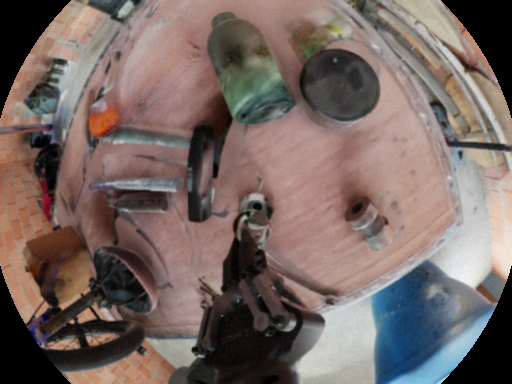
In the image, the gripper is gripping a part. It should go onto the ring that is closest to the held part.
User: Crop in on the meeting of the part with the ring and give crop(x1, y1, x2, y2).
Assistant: crop(200, 160, 300, 260)
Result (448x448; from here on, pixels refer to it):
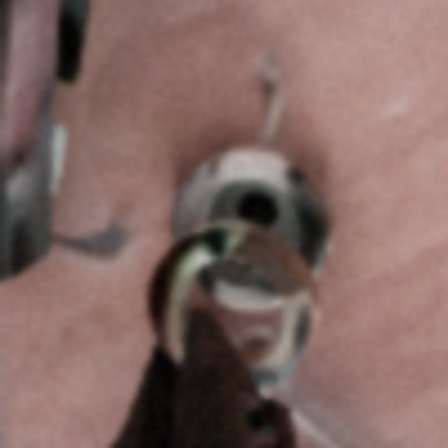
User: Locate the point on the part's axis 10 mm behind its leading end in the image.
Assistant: (227, 312)
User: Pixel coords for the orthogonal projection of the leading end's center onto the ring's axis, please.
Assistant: (240, 242)
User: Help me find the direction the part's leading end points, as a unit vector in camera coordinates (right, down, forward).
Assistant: [0.27, -0.10, 0.96]
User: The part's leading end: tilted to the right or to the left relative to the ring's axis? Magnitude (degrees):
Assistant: 0.9° right
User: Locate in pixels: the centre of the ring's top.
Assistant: (246, 234)
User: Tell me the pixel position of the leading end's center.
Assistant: (240, 299)
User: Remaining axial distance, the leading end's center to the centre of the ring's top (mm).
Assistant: Can't tell exactly from this far: about 0 to 14 mm. A closer look would settle it.
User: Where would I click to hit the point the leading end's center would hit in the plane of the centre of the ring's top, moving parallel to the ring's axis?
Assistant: (246, 291)
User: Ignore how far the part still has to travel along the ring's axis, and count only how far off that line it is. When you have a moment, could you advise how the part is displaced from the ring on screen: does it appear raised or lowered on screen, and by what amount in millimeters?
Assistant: Lowered, 14.1 mm
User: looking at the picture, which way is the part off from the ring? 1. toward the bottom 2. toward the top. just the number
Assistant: 1
